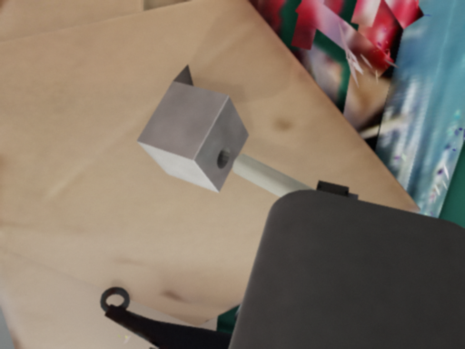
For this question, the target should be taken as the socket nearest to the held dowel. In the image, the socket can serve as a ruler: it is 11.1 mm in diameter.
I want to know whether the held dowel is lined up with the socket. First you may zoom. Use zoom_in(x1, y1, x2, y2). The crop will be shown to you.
zoom_in(190, 110, 310, 230)
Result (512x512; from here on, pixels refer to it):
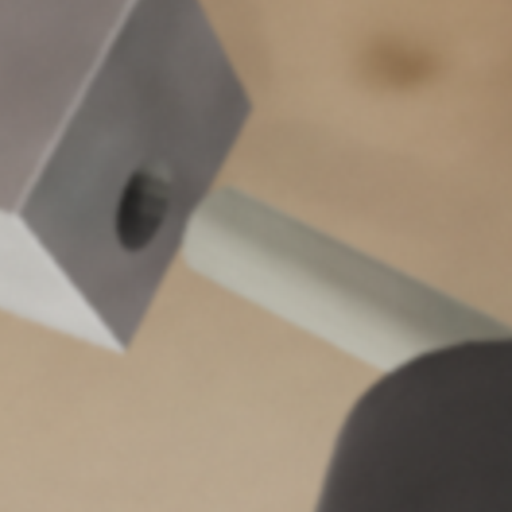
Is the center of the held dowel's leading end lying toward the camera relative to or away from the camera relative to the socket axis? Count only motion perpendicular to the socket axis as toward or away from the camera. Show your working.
Leading end at (205, 223), socket at (144, 204)
Gap along the axis ≈ 5.8 mm
Pushed straight in, it lands at (162, 209)
Its miss has a component of 19.6 px away from the camera
Scale that way ≈ 4.04 px/mm
Offset = 19.6 / 4.04 = 4.9 mm
Answer: away
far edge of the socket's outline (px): (165, 211)
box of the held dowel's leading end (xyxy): [177, 182, 232, 264]
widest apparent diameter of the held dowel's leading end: 92 px
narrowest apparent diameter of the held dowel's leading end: 40 px
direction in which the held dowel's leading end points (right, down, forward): [-0.79, -0.43, 0.43]
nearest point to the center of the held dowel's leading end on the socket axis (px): (187, 218)
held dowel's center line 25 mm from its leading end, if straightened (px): (400, 287)
